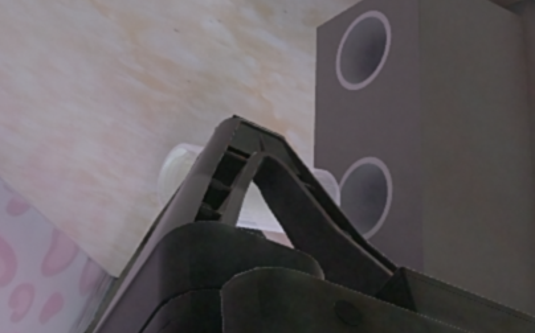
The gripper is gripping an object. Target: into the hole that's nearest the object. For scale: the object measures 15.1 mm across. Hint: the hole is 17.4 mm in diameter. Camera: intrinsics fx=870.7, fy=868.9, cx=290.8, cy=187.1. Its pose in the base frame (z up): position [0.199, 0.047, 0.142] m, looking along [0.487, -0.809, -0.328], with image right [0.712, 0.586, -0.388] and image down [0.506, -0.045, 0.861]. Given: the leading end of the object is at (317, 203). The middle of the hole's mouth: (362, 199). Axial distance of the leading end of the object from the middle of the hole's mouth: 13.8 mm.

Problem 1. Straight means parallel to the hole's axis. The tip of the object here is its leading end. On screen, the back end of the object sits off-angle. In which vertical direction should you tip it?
Up
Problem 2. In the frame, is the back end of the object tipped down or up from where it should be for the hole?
down
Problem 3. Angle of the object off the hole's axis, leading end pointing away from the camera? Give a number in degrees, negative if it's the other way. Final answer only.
4
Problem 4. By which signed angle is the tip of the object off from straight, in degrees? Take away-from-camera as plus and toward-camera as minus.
+4°
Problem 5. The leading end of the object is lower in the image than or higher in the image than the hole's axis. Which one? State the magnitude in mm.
lower, 4 mm
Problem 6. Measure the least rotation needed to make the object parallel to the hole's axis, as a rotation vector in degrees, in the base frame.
[1, -5, 3]
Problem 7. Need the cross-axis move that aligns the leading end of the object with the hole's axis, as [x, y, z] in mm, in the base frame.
[-1.2, -1.6, -3.8]
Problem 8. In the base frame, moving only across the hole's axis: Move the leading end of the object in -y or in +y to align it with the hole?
-y
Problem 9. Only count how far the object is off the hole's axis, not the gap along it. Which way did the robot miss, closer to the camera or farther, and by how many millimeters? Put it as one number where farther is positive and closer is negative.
-2 mm
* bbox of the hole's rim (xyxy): [337, 163, 387, 235]
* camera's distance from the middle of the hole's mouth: 20.3 cm
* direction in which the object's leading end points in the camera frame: [0.78, 0.13, 0.62]
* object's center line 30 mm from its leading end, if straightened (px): (201, 172)
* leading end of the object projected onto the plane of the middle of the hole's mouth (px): (364, 216)
